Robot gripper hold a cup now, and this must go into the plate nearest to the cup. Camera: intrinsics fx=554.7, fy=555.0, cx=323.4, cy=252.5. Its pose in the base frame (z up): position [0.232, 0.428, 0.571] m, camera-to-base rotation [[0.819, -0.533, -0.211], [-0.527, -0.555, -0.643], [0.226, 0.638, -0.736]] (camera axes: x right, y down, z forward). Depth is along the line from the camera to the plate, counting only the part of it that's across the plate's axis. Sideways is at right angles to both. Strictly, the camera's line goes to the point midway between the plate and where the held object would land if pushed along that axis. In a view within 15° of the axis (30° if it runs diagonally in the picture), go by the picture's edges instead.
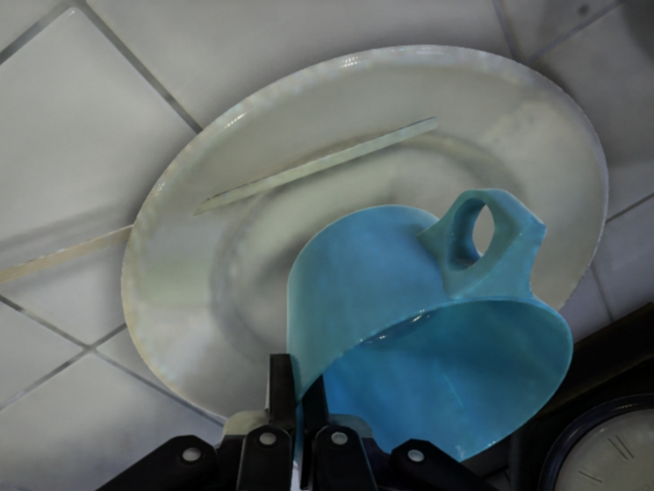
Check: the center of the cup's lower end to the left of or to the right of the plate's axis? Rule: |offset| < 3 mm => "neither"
neither

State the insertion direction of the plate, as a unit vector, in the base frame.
[0.00, 0.00, -1.00]

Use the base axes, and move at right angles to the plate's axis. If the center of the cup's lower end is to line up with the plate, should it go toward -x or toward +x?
-x

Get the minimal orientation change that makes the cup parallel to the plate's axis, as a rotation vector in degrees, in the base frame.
[-1, -1, 0]

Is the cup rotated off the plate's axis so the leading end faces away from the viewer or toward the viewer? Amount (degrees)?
Toward, 1°

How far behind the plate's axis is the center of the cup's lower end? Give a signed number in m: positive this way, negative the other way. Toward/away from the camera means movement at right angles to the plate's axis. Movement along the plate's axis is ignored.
-0.0186

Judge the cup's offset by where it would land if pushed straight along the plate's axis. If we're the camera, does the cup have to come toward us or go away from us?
away from us

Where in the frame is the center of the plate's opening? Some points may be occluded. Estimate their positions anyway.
(380, 292)

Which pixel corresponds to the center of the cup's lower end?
(370, 272)

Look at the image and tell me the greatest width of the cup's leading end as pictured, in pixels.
171 px

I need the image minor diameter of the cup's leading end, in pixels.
116 px

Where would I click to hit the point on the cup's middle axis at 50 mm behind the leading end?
(416, 369)

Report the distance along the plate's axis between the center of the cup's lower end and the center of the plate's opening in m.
0.0045 m

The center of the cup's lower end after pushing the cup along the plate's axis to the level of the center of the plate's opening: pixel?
(367, 265)

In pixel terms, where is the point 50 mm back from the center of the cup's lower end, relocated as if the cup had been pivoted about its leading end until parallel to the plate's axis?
(413, 369)

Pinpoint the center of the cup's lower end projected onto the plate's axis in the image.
(383, 299)
